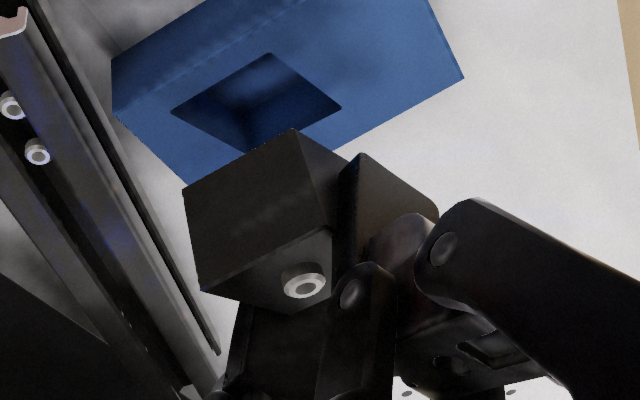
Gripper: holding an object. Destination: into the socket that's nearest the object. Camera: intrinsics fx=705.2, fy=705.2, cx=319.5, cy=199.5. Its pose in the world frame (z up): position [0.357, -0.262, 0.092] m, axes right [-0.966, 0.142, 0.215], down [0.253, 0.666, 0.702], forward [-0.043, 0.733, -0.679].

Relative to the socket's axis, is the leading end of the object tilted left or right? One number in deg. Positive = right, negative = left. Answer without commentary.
-2
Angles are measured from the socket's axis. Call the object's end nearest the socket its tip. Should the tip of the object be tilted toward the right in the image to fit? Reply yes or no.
yes
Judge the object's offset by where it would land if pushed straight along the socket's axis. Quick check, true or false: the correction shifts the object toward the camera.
False
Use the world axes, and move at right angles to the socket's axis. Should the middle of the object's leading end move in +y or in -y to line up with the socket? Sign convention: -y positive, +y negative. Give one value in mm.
-0.8
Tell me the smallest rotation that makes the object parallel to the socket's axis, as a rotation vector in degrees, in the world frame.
[6, 2, 0]
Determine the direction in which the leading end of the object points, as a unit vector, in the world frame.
[0.03, -0.11, -0.99]
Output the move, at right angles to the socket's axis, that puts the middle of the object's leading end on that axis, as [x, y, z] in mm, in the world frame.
[0.1, 0.8, 0.0]
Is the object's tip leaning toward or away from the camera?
It's leaning toward the camera.
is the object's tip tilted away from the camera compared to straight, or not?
no
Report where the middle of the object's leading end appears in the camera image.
(276, 179)
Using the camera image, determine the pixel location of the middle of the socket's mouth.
(258, 110)
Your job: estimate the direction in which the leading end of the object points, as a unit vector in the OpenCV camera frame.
[-0.26, -0.76, 0.60]
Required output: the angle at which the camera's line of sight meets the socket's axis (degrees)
39
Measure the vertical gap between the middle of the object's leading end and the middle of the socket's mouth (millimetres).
24.6
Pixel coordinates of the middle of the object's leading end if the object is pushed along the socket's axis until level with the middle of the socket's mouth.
(258, 107)
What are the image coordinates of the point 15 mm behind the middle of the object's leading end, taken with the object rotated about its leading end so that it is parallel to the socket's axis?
(290, 232)
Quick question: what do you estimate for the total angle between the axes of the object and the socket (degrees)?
6
